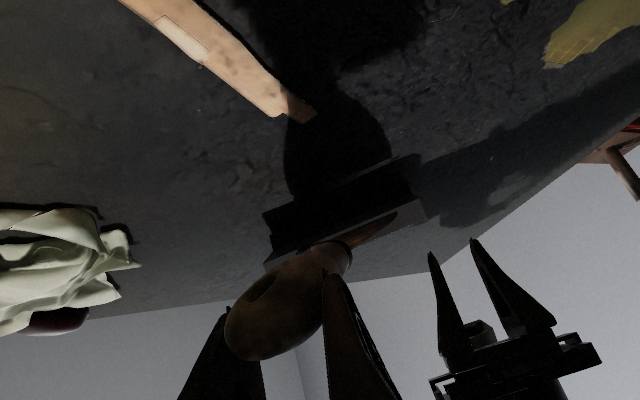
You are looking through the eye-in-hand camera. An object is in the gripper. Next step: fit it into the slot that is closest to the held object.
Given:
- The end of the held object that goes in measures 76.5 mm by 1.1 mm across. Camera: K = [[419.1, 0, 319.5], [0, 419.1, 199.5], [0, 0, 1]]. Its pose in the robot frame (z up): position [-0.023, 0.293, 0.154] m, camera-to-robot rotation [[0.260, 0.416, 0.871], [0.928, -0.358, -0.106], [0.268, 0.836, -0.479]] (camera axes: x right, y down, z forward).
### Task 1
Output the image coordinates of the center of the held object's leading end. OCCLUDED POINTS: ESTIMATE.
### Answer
[346, 235]
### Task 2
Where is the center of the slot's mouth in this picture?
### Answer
[346, 233]
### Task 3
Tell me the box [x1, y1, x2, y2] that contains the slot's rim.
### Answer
[295, 212, 397, 253]
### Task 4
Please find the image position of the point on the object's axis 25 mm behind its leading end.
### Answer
[342, 240]
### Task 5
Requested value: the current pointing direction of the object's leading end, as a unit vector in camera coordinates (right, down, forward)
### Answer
[0.16, -0.05, 0.99]
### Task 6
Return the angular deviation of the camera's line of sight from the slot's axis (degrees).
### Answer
11
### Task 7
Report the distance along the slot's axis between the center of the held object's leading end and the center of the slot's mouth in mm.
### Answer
Hard to tell from nearly end-on: probably 0 to 26 mm. A look from the side would help.
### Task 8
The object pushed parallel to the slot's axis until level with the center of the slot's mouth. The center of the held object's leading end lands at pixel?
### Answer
[346, 234]
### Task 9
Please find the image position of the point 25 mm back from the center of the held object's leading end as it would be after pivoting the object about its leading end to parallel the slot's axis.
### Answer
[346, 242]
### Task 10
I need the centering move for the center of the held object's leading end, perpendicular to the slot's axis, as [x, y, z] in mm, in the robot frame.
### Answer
[-0.3, -0.3, -0.5]
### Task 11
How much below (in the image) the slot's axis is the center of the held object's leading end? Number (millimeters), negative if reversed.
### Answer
0
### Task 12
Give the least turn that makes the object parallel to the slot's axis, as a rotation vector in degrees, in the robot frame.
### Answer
[-2, 5, -3]
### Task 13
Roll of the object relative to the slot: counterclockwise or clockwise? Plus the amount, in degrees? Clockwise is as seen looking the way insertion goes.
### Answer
2° counterclockwise
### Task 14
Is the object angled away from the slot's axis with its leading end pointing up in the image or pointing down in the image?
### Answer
down
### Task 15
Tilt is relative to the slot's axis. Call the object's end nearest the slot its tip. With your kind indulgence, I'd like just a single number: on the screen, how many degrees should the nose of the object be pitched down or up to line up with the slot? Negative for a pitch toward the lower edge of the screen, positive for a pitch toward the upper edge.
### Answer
+3°
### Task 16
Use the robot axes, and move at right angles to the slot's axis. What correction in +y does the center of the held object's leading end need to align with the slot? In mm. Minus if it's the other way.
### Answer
0
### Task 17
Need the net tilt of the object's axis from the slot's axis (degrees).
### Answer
6
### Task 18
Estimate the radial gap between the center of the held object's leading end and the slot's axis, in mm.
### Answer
1
